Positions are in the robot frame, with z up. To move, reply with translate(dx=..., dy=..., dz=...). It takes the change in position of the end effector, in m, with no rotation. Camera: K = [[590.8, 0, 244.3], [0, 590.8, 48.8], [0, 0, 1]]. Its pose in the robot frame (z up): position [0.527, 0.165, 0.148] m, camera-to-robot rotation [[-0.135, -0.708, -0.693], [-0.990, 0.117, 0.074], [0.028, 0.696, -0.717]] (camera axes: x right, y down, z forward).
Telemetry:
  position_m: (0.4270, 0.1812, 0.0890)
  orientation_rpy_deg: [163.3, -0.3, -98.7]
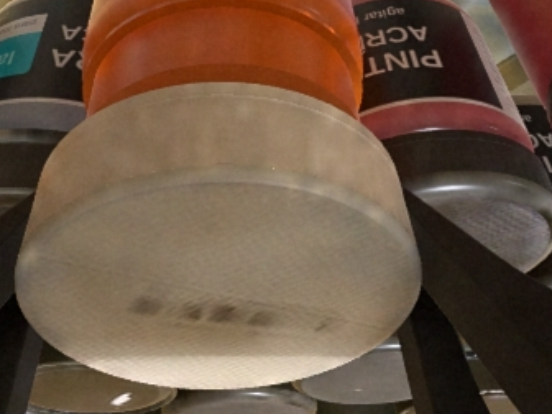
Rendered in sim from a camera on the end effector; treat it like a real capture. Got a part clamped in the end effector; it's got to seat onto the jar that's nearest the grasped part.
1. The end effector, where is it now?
(0.4270, 0.1812, 0.0890)
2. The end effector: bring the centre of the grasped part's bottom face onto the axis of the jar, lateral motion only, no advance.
translate(dx=-0.0002, dy=-0.0005, dz=0.0000)
